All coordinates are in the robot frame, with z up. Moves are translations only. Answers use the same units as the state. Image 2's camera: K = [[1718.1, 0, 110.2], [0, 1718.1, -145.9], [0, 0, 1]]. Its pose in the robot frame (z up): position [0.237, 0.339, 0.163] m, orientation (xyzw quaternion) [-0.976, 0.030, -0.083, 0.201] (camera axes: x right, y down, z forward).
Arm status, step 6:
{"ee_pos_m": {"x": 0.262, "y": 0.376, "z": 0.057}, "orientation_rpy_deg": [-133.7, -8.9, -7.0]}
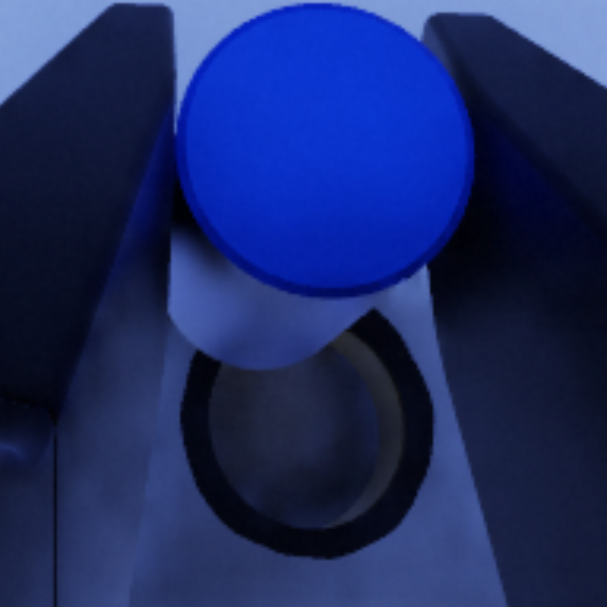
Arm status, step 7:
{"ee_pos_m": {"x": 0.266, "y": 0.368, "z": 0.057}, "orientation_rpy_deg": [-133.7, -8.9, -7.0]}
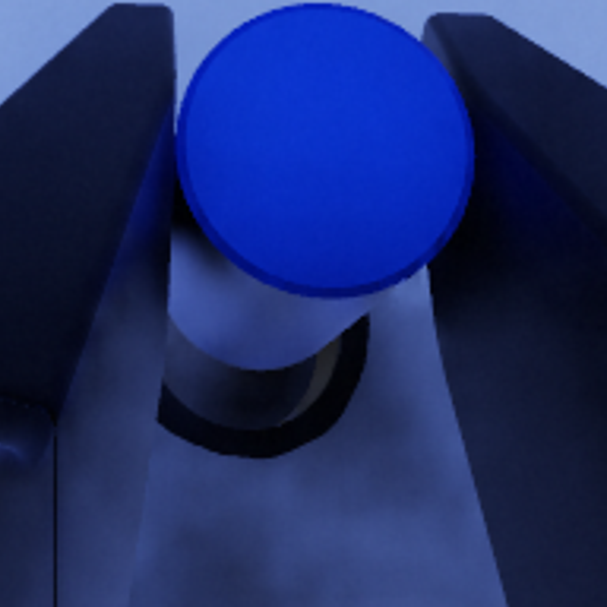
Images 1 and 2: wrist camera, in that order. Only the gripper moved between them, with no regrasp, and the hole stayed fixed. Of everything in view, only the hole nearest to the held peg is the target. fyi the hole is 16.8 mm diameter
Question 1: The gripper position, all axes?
{"x": 0.266, "y": 0.368, "z": 0.057}
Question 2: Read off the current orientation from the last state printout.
[-133.7, -8.9, -7.0]
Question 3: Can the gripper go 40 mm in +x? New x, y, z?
{"x": 0.306, "y": 0.368, "z": 0.057}
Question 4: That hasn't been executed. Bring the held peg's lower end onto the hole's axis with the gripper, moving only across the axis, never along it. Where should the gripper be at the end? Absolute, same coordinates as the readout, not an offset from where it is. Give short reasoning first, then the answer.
Now at {"x": 0.266, "y": 0.368, "z": 0.057}
Move by {"x": 0.001, "y": -0.003, "z": 0.000}
x: 0.266 + 0.001 = 0.267
y: 0.368 - 0.003 = 0.365
z: 0.057 + 0.000 = 0.057
So: {"x": 0.267, "y": 0.365, "z": 0.057}
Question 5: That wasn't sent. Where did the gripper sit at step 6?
{"x": 0.262, "y": 0.376, "z": 0.057}
